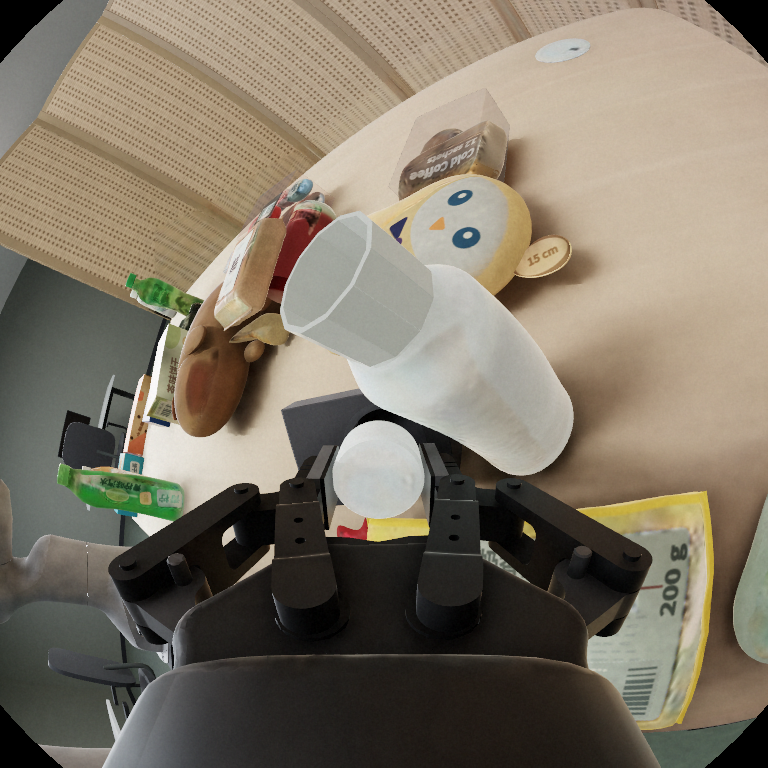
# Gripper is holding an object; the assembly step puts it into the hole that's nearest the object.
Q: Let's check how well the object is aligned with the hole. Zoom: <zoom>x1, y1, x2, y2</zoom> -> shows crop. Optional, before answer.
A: <zoom>290, 350, 470, 530</zoom>
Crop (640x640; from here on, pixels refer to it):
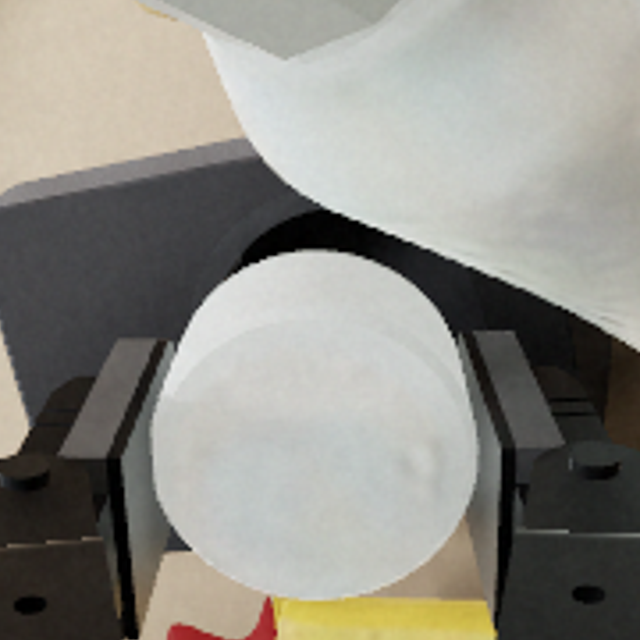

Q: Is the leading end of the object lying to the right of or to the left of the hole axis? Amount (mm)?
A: 2 mm left

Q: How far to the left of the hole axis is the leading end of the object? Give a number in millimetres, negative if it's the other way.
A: 2

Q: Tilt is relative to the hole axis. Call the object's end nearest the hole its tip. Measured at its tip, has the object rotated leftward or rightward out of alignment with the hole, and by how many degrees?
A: Leftward, 6°

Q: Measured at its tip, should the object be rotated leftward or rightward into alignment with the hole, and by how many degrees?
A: Rightward, 6°

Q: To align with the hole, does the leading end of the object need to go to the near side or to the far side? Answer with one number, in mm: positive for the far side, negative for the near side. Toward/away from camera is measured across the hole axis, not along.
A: -3
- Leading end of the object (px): [318, 384]
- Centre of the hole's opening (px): [348, 342]
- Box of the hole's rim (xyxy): [212, 208, 485, 467]
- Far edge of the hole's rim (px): [308, 460]
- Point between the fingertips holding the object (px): [315, 424]
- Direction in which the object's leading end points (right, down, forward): [0.02, -0.17, 0.99]
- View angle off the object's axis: 22°
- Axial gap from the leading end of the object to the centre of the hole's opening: 11 mm
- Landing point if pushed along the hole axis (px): [329, 354]
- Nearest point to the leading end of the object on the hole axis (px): [338, 372]
